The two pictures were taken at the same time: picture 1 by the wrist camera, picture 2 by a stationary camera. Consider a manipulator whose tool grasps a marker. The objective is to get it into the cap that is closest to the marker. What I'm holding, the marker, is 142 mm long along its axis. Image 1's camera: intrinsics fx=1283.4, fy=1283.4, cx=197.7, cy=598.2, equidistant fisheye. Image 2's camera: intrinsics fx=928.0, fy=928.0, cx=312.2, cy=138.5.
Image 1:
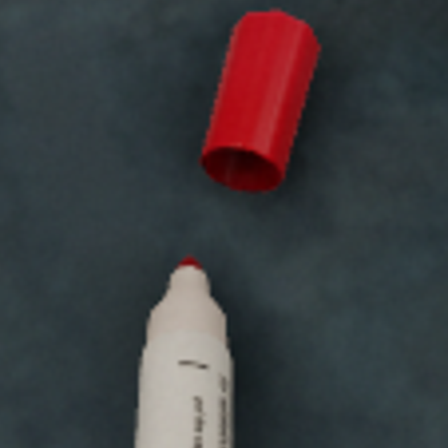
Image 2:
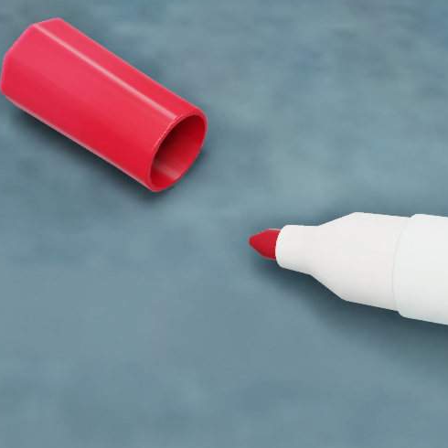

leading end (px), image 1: (189, 259)
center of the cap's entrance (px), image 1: (241, 169)
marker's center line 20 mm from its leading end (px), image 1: (187, 336)
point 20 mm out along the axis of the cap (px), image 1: (216, 263)
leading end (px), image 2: (251, 241)
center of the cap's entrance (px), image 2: (178, 151)
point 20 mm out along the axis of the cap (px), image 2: (277, 214)
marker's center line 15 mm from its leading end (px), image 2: (340, 254)
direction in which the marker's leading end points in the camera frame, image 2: [-0.89, -0.08, 0.45]
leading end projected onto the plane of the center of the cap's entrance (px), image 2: (157, 179)
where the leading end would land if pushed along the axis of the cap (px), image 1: (213, 171)
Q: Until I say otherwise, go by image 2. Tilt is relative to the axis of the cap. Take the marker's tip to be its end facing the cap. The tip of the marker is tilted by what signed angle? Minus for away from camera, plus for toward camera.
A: -13°
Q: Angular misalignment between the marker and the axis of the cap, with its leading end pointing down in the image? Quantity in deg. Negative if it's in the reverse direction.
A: 21
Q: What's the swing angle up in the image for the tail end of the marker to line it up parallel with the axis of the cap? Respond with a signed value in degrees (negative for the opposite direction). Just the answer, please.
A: -21
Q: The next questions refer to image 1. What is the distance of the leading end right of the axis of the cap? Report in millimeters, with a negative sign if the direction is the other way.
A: -4.8
